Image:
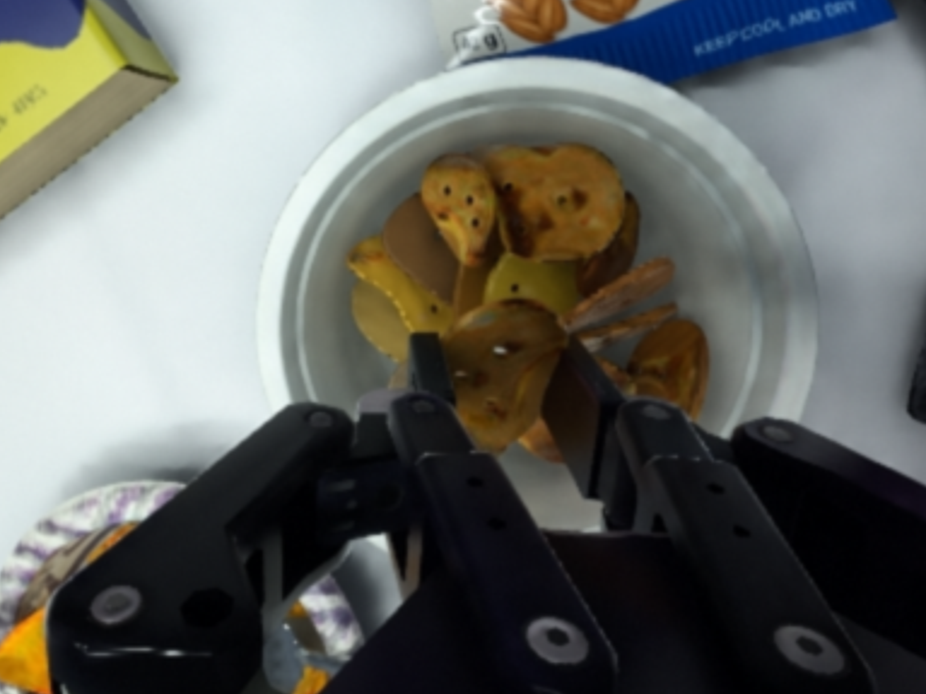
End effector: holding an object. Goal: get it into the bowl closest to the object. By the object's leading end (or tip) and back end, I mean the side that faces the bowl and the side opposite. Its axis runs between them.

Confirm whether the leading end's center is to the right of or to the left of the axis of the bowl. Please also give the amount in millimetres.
left, 10.0 mm
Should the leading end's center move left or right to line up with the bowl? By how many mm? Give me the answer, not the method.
right, 10.0 mm
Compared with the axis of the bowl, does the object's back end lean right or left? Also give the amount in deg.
0°
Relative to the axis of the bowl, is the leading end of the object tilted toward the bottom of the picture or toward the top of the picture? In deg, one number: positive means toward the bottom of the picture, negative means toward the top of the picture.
-34
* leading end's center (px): (487, 374)
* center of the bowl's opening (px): (519, 342)
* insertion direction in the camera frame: [0.15, -0.16, 0.98]
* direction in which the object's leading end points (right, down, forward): [0.13, -0.68, 0.72]
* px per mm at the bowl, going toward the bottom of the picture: 3.4
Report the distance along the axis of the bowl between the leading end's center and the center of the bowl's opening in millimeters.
Hard to tell from nearly end-on: probably 25 to 46 mm. A side view would help.
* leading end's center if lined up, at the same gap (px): (529, 370)
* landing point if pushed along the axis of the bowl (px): (483, 345)
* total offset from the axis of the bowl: 10.1 mm
